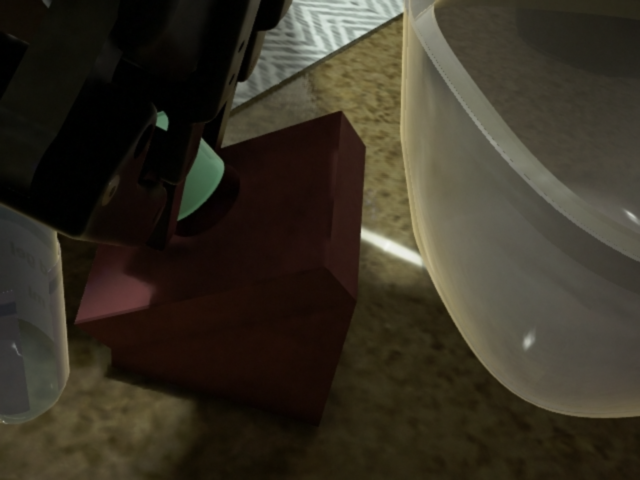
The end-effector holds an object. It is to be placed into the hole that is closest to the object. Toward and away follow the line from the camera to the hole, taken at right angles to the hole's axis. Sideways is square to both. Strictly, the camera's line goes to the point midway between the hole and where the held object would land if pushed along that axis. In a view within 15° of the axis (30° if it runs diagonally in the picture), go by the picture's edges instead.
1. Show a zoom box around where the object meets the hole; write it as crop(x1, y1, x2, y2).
crop(120, 150, 270, 300)
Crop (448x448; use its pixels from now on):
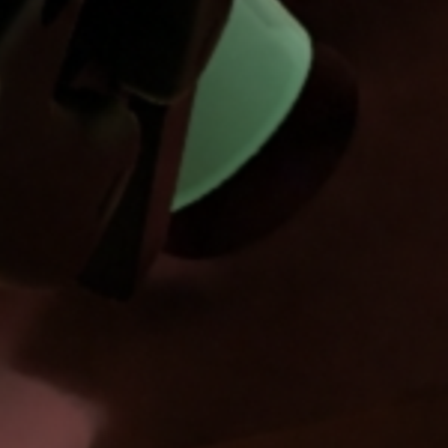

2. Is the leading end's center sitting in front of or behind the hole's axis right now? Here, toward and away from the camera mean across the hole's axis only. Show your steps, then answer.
Leading end at (214, 122), hole at (244, 147)
Gap along the axis ≈ 7.0 mm
Pushed straight in, it lands at (256, 164)
Its miss has a component of 20.6 px toward the viewer
Scale that way ≈ 6.16 px/mm
Offset = 20.6 / 6.16 = 3.3 mm
Final answer: in front

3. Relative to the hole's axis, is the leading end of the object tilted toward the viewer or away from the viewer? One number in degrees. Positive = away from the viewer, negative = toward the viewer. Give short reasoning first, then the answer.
If it were straight, the object would be seen about 55° from end-on
It's seen about 67° from end-on
Its tail end leans 67 - 55 = 12° away from the viewer, so its leading end points toward the viewer
Final answer: -12
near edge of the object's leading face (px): (251, 159)
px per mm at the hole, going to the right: 10.2
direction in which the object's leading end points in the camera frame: [0.57, 0.63, 0.53]
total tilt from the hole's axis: 13°
